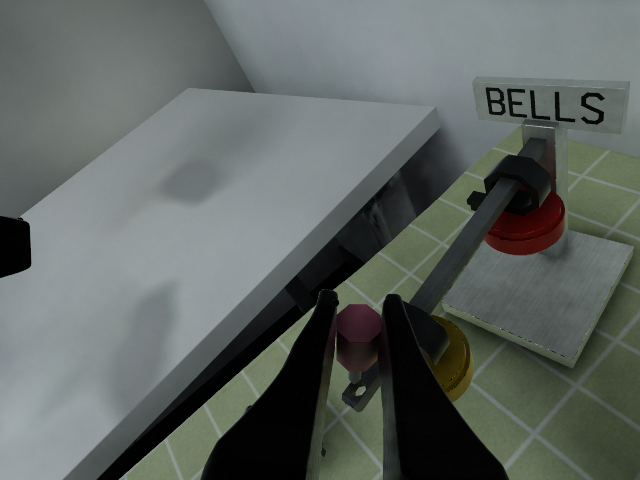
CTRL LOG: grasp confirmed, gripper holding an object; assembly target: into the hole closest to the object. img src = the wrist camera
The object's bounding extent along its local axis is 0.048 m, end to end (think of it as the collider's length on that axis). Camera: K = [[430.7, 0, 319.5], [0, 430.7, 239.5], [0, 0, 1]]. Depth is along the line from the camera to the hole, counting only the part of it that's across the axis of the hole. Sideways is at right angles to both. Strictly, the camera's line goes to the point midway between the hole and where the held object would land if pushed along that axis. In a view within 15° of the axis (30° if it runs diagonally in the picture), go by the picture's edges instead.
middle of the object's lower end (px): (354, 381)
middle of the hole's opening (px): (357, 387)
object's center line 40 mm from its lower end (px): (357, 334)
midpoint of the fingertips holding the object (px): (359, 308)
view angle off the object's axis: 23°
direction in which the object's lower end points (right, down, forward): [0.03, 0.66, 0.75]
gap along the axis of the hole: 4.6 mm
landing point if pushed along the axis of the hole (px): (357, 386)
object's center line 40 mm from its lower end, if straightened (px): (317, 334)

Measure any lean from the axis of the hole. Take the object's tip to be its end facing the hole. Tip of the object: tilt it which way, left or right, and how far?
16° to the right

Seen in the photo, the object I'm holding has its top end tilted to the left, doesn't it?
No

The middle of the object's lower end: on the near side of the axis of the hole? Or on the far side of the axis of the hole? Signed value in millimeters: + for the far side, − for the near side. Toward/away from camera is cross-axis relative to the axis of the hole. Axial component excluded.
0.5

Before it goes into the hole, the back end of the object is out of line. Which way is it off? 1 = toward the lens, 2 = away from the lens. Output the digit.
1
